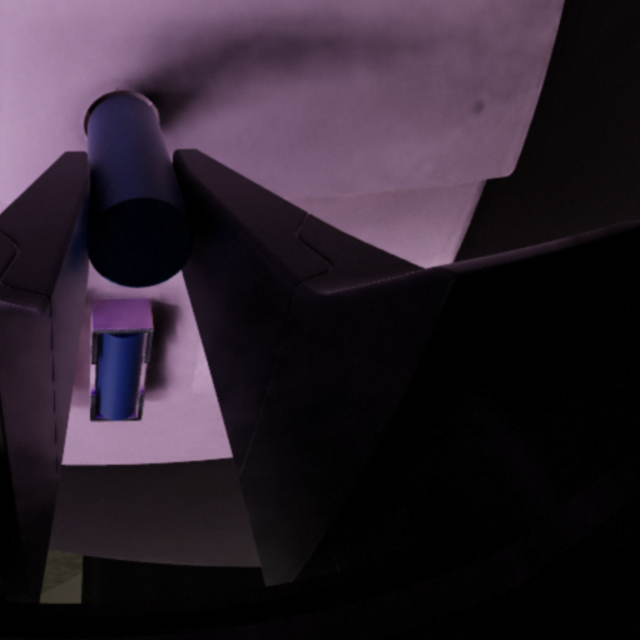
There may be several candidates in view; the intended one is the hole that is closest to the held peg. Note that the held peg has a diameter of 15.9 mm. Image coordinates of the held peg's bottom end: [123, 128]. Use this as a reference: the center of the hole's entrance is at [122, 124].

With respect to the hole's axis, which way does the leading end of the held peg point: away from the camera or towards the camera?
Away

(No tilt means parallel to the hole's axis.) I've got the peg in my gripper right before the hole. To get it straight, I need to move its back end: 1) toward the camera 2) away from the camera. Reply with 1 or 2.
2

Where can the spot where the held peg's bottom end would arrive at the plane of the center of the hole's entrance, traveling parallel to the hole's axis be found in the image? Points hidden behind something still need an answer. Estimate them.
[121, 118]

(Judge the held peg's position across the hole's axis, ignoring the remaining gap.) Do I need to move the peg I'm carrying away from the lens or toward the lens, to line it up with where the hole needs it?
I need to move it away from the lens.

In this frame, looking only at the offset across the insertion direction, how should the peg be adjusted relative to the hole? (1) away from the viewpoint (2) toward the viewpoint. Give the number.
1

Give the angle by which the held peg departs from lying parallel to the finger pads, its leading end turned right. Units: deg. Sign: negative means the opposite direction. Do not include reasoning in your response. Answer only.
+1

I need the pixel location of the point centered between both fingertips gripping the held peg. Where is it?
[121, 178]

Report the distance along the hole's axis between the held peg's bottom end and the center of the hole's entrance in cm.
0.44 cm

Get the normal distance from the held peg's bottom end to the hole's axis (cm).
0.16
